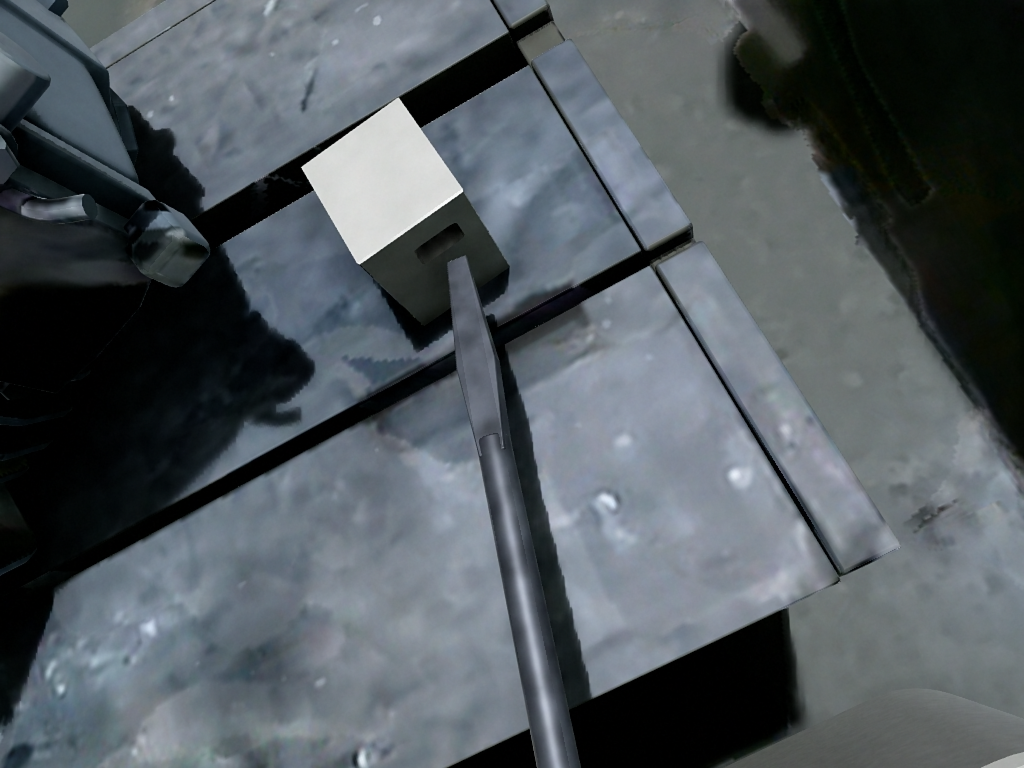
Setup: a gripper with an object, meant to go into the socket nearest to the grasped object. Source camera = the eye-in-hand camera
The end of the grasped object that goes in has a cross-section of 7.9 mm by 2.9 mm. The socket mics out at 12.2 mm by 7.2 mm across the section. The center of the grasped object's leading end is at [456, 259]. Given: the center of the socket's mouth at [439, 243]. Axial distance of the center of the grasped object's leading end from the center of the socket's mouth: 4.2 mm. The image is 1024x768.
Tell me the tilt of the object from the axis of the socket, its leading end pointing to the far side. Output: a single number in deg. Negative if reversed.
9

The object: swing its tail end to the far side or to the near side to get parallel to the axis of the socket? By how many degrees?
far side, 9°
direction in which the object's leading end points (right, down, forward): [-0.19, -0.84, 0.50]
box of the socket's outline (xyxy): [411, 221, 466, 265]
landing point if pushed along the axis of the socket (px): [448, 246]

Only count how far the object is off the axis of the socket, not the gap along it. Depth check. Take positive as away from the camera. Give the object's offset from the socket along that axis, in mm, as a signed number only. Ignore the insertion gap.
+3.1

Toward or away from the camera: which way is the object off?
Away from the camera

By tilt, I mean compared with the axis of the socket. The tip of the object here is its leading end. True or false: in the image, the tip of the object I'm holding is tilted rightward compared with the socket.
True
